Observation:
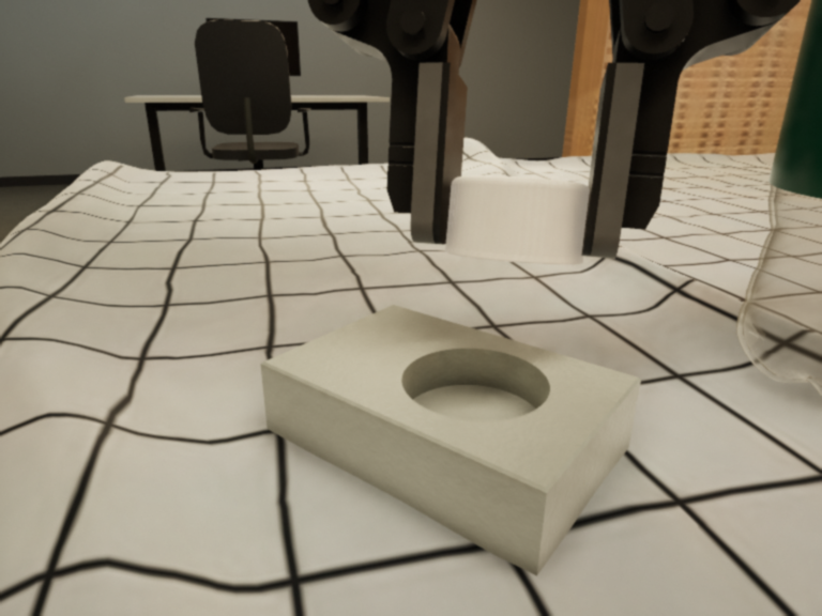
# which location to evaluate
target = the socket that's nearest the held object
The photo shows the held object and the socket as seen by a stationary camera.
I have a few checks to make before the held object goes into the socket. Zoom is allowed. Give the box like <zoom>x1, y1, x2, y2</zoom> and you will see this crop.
<zoom>390, 140, 760, 510</zoom>
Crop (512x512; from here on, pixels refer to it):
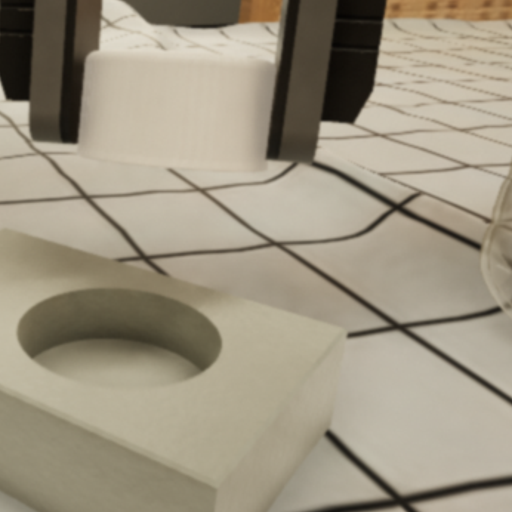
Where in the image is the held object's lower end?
[170, 161]
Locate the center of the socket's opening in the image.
[118, 332]
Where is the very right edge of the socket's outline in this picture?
[221, 340]
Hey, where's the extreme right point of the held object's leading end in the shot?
[266, 169]
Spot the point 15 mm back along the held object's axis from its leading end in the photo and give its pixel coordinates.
[179, 70]
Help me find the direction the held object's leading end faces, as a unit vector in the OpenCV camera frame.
[-0.07, 0.98, 0.17]
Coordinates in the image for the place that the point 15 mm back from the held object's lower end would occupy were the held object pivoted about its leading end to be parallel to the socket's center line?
[176, 71]
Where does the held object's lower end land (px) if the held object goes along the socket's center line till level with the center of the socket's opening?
[160, 289]
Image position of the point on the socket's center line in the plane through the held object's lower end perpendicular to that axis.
[125, 191]
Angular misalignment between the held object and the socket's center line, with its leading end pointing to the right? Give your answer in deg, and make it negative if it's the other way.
-2
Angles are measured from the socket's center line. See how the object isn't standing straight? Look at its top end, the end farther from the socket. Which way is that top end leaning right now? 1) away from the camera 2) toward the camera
1
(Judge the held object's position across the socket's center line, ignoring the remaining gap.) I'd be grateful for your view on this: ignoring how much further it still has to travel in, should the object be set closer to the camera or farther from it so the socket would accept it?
closer
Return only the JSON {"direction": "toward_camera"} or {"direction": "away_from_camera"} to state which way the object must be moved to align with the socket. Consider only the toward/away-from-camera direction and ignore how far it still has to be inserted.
{"direction": "toward_camera"}
